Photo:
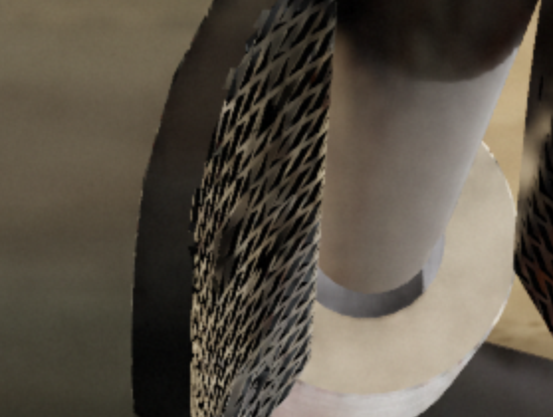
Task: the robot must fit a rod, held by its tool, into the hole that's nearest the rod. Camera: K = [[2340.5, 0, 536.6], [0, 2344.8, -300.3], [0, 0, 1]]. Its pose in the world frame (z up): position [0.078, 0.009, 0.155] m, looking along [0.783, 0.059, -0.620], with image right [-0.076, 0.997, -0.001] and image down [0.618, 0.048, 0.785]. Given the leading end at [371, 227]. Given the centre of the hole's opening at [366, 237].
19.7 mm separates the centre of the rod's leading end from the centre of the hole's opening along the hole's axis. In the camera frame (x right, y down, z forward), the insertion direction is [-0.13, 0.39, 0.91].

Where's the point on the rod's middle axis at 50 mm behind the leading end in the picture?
[401, 104]

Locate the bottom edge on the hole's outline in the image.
[364, 318]

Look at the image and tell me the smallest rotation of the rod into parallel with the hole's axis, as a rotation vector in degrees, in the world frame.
[0, 1, -1]

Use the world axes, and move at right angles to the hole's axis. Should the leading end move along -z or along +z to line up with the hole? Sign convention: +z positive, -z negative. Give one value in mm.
-2.5

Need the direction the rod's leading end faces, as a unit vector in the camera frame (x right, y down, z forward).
[-0.11, 0.40, 0.91]

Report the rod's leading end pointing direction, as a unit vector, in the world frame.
[0.97, -0.04, -0.25]

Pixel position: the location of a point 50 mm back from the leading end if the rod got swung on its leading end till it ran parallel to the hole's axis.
[410, 111]

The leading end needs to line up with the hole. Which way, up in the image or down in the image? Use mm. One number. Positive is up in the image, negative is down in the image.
+2.5

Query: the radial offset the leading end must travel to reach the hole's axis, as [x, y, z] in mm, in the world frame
[-0.6, 0.6, -2.5]

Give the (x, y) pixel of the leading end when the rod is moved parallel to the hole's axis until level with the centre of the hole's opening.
[359, 261]

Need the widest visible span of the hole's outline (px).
161 px

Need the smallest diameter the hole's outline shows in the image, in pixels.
157 px

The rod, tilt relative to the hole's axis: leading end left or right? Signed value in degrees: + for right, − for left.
+0.8

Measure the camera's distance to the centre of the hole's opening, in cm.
25.4 cm
